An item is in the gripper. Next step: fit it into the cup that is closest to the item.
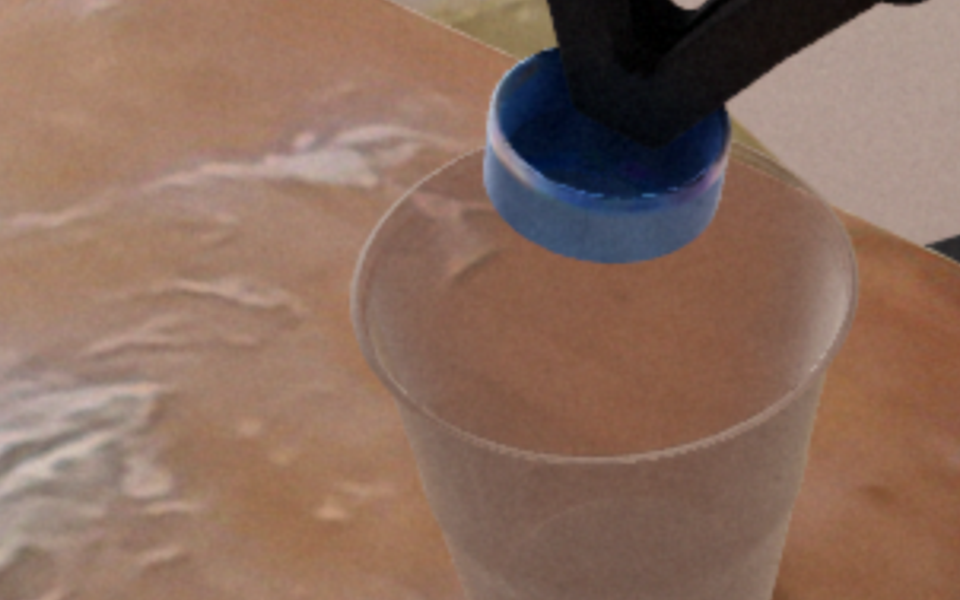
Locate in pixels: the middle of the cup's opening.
(607,274)
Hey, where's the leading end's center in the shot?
(602,183)
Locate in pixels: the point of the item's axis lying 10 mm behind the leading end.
(610,131)
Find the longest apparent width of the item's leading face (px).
236 px
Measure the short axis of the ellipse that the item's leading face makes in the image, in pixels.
160 px
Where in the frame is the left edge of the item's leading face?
(483,177)
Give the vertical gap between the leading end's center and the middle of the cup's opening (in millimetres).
17.9 mm
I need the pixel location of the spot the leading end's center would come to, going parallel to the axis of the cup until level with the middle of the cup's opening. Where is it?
(607,276)
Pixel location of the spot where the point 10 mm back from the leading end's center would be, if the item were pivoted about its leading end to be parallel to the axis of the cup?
(600,128)
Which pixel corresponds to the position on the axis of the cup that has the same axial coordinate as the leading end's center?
(602,181)
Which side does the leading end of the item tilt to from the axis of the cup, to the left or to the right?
Left
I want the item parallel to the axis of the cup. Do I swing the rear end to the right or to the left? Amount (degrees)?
Left, 8°
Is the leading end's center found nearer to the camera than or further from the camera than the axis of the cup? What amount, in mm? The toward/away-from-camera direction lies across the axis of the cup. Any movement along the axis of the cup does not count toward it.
Nearer, 0.4 mm
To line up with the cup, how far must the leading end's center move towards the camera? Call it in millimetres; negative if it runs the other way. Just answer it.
-0.4
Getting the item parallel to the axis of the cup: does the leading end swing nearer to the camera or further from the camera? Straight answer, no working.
Nearer
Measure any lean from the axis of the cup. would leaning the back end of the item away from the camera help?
yes
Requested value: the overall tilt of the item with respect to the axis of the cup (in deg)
9°
